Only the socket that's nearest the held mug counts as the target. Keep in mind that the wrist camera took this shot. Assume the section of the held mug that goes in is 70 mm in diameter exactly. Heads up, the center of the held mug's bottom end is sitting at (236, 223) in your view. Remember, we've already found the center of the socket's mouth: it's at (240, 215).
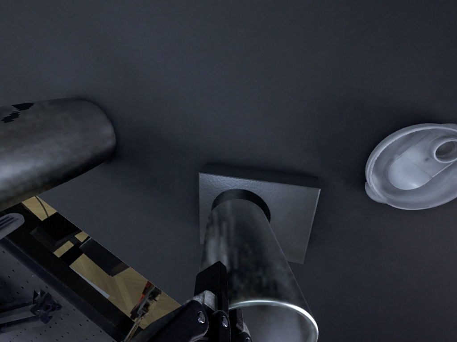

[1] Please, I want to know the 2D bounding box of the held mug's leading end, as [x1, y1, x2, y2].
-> [207, 198, 265, 246]
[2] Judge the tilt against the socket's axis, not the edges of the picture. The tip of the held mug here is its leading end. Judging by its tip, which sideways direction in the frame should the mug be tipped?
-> Right
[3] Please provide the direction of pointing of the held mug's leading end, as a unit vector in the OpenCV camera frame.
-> [-0.06, -0.42, 0.91]
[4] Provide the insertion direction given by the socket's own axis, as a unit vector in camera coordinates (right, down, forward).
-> [0.23, -0.40, 0.89]
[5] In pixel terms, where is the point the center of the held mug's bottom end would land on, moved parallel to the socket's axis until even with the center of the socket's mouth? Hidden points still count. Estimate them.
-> (237, 218)
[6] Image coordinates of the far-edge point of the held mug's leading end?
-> (229, 245)
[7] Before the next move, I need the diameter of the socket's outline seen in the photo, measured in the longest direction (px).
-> 61 px
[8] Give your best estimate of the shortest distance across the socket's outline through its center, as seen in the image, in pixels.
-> 49 px
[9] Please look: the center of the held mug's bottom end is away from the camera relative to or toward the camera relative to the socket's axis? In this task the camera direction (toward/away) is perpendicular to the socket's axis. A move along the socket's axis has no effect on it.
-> Away
